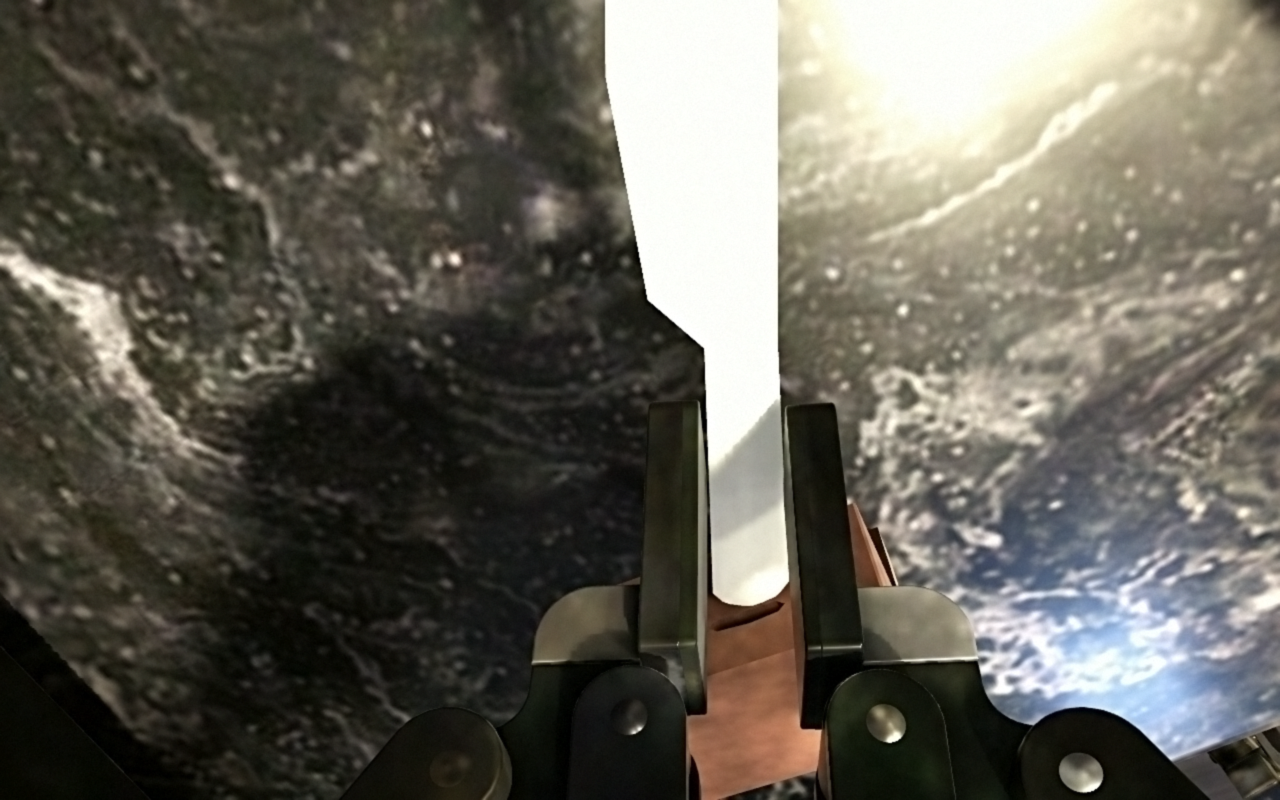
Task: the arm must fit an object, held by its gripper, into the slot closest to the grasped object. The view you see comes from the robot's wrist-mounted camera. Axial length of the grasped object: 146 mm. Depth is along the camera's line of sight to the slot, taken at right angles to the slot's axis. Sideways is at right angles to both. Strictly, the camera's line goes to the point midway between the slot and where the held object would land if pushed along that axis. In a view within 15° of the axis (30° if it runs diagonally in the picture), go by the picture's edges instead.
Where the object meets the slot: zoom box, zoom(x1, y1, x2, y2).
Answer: zoom(600, 470, 890, 760)
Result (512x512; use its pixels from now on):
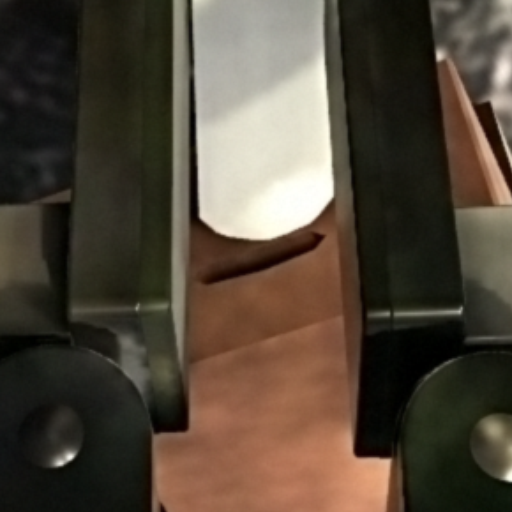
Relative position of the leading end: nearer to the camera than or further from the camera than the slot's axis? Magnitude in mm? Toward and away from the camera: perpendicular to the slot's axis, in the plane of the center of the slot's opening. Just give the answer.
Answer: 1.4 mm further
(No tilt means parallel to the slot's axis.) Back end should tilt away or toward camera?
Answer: away
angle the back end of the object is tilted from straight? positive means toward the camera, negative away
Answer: +12°
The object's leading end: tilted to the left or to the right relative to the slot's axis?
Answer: Left
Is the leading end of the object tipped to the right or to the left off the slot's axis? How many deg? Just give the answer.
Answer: 12° left
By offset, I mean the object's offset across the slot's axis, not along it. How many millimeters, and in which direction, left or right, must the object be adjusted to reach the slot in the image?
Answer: 2.4 mm, left
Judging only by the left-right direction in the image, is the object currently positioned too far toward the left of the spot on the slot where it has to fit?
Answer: No
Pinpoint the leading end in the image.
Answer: (269, 232)
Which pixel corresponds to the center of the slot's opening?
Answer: (258, 259)
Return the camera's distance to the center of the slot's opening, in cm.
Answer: 18.5 cm
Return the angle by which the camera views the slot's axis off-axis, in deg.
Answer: 35
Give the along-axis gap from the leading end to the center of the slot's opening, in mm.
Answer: 0.9
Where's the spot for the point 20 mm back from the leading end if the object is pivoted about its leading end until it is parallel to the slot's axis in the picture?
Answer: (199, 120)
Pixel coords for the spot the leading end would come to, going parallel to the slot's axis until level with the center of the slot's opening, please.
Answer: (272, 236)
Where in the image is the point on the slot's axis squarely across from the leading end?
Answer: (255, 255)
